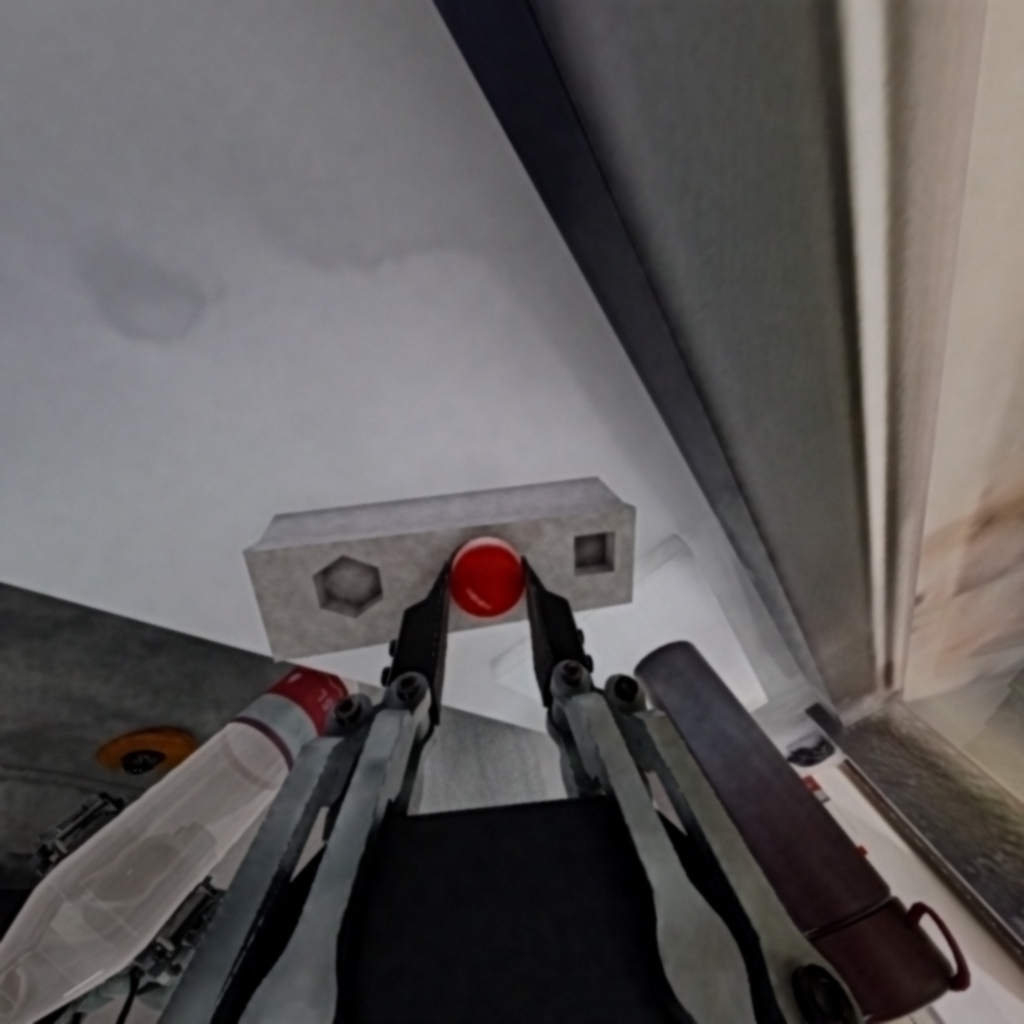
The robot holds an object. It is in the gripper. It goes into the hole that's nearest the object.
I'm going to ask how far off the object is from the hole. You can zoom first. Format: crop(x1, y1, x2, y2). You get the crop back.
crop(430, 510, 560, 640)
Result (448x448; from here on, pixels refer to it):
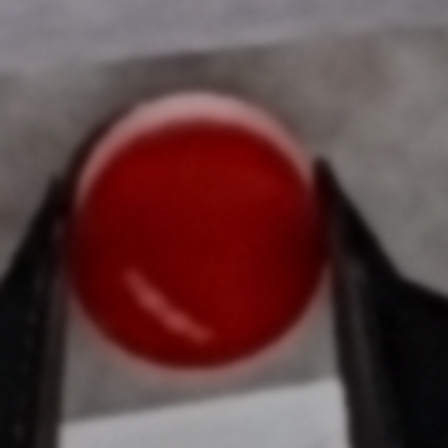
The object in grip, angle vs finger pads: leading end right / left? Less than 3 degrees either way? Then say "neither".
neither
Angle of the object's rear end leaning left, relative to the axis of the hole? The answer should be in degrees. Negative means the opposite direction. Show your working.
Leading end at (196, 203)
10 mm back along its center line: (198, 236)
If it were straight, that would be at (206, 236)
The difference has a component of 7.7 px left
At about 8.06 px/mm, that's 7.7 / 8.06 = 1.0 mm
Its rear end leans asin(1.0 / 10) = 6° that way, so its leading end points right
Final answer: 6
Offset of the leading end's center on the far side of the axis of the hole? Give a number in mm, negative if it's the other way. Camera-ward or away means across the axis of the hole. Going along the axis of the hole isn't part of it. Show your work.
Leading end at (196, 203), hole at (171, 206)
Gap along the axis ≈ 13.4 mm
Pushed straight in, it lands at (184, 165)
Its miss has a component of 35.0 px to the near side
Scale that way ≈ 6.35 px/mm
Offset = 35.0 / 6.35 = 5.5 mm
Final answer: -5.5
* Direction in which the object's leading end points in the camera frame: [-0.10, -0.24, 0.97]
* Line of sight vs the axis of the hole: 25 degrees
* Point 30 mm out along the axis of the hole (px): (197, 308)
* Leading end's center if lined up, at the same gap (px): (182, 247)
